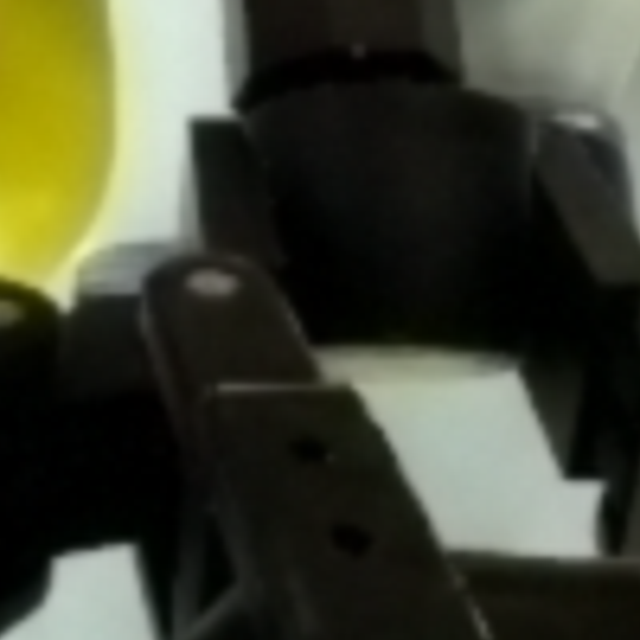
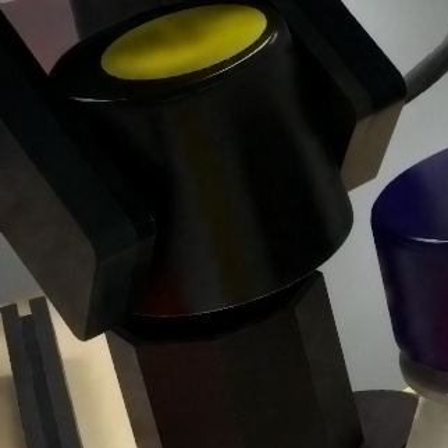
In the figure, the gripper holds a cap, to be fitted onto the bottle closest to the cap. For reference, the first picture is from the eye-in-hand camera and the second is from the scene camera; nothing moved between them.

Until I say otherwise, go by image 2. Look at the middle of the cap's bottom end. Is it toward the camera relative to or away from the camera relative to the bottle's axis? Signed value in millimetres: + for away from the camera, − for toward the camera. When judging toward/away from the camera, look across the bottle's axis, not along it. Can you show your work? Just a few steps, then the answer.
Image 2: leading end at (222, 248), bottle at (212, 298)
Image 1: leading end at (385, 127), bottle at (345, 94)
Let g be the gap along the axis, d the offset away from image 2's camera, and s the offset to the right in image 2
s ≈ 2.7 mm
In image 2 it looks 5.5 mm out along the axis: 0.94 g + 0.35 d = 5.5
In image 1 it looks 4.1 mm out along the axis: 0.93 g - 0.3 d + 0.23 s = 4.1
Solving: g = 4.7 mm, d = 3.0 mm
=> +3.0
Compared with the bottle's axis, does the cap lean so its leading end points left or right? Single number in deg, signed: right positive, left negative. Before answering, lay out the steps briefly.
Leading end at (222, 248)
20 mm back along its center line: (178, 96)
If it were straight, that would be at (181, 89)
The difference has a component of 4.8 px left
At about 8.73 px/mm, that's 4.8 / 8.73 = 0.5 mm
Its rear end leans asin(0.5 / 20) = 1° that way, so its leading end points right
=> +1
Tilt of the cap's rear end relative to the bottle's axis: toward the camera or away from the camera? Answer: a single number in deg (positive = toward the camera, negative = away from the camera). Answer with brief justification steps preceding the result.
If it were straight, the cap would be seen about 71° from end-on
It's seen about 65° from end-on
Its rear end leans 71 - 65 = 6° toward the camera, so its leading end points away from the camera
=> +6
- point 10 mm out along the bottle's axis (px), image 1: (353, 178)
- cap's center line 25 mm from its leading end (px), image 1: (388, 354)
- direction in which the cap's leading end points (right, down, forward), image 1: [0.04, -0.96, 0.29]
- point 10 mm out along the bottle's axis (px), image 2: (191, 220)
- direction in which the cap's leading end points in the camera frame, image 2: [0.22, 0.85, 0.47]
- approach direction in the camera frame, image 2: [0.21, 0.90, 0.38]
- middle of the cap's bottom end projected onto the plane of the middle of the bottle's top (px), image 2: (232, 284)
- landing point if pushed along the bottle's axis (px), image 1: (381, 87)
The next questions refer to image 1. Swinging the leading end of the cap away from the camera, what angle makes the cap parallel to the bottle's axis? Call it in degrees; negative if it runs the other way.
+4
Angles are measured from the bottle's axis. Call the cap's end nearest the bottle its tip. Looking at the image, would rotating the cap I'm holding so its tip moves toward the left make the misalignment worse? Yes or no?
No
